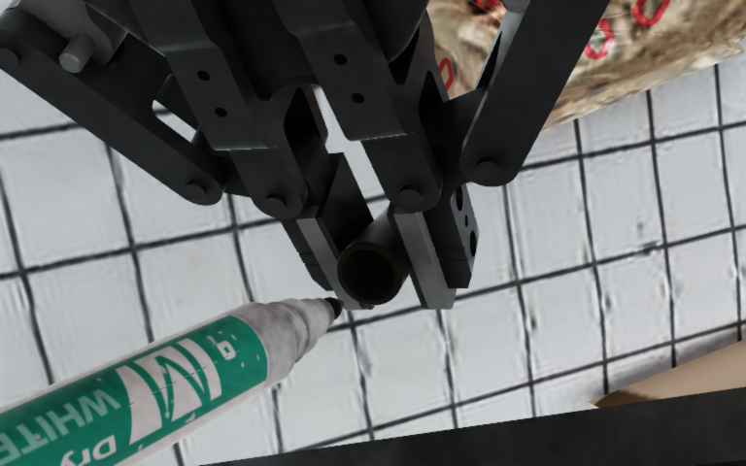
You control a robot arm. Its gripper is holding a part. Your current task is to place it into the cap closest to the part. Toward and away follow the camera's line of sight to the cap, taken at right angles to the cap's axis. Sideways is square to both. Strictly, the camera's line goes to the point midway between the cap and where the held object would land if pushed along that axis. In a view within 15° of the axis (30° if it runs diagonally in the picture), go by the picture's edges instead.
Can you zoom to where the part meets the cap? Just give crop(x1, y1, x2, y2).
crop(250, 180, 480, 410)
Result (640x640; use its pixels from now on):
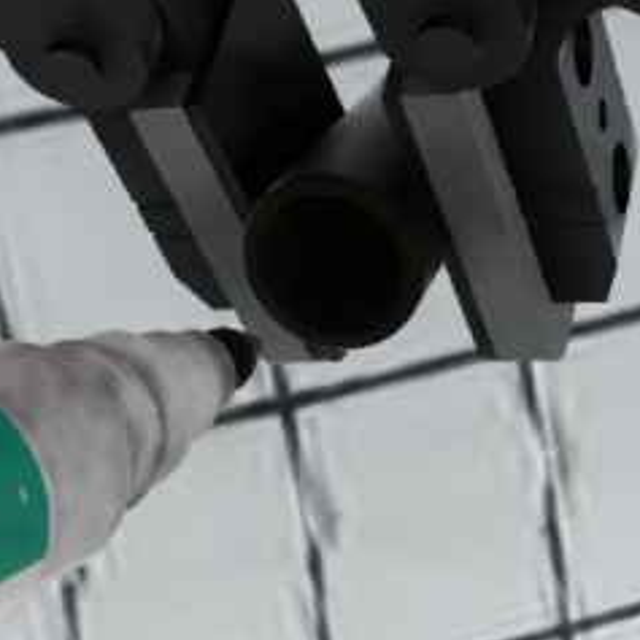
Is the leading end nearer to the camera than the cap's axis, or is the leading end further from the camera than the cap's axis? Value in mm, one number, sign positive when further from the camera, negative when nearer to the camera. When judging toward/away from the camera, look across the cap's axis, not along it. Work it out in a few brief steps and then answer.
Leading end at [255, 343], cap at [329, 266]
Gap along the axis ≈ 19.4 mm
Pushed straight in, it lands at [336, 241]
Its miss has a component of 23.7 px nearer to the camera
Scale that way ≈ 10.33 px/mm
Offset = 23.7 / 10.33 = 2.3 mm
So: -2.3
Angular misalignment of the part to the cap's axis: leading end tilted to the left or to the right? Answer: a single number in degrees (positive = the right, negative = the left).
14
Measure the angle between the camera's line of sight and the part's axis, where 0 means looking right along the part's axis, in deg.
36°
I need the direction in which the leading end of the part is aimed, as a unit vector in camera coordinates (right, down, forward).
[0.49, -0.19, 0.85]
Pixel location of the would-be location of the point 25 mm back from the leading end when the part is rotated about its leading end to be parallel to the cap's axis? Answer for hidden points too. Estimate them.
[125, 507]
